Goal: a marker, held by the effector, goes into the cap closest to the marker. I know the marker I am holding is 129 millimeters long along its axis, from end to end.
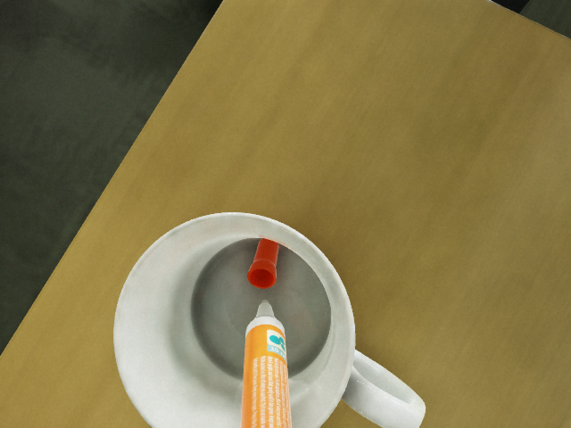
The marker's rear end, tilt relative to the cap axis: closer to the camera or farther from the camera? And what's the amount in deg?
closer, 16.6°
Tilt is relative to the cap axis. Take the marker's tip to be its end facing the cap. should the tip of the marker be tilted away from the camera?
no
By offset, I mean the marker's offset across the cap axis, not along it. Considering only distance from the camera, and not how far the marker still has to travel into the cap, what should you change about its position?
Move it farther from the camera
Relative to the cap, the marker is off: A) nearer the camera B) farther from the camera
A
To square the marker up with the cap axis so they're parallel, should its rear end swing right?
no
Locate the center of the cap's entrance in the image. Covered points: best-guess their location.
[261, 277]
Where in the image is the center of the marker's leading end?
[265, 302]
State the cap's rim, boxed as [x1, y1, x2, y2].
[249, 268, 273, 286]
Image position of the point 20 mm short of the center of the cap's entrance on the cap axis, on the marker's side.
[255, 306]
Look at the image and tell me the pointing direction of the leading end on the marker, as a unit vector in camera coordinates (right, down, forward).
[-0.05, -0.33, 0.94]
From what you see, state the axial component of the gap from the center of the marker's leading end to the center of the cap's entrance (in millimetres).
19.3 mm
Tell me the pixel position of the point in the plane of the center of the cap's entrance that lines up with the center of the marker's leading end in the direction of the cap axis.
[270, 275]
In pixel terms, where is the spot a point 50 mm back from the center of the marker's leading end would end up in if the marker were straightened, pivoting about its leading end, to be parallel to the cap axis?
[247, 398]
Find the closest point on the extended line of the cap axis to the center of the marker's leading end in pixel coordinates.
[255, 305]
